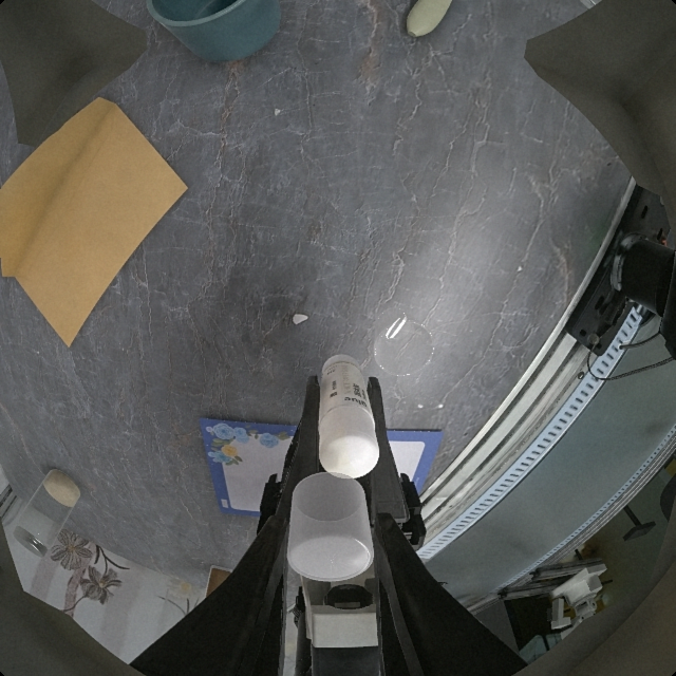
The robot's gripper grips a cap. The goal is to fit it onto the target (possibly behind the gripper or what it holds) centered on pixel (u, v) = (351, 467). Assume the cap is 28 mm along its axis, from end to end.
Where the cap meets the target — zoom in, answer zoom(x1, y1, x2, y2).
zoom(230, 410, 430, 610)
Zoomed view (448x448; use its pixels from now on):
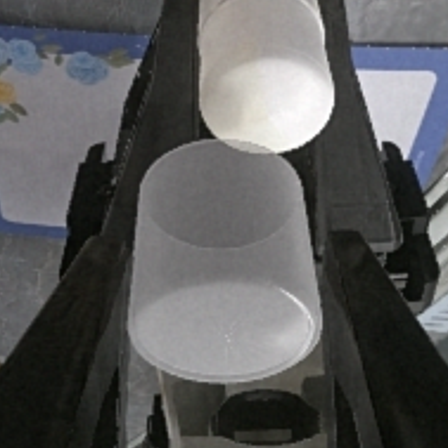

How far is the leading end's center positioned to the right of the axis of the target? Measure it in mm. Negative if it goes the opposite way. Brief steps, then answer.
Leading end at [221, 198], target at [271, 128]
Gap along the axis ≈ 13.8 mm
Pushed straight on, it lands at [220, 135]
Its miss has a component of 51.1 px to the left
Scale that way ≈ 5.91 px/mm
Offset = 51.1 / 5.91 = 8.6 mm
Answer: -8.6

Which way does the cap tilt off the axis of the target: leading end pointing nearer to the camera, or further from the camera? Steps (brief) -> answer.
Leading end at [221, 198]
20 mm back along its center line: [223, 294]
If it were straight, that would be at [222, 307]
The difference has a component of 11.3 px nearer to the camera
At about 3.21 px/mm, that's 11.3 / 3.21 = 3.5 mm
Its tail end leans asin(3.5 / 20) = 10° that way, so its leading end points further from the camera
Answer: Further
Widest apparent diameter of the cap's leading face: 162 px
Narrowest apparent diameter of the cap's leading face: 112 px
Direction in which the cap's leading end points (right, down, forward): [-0.04, -0.27, 0.96]
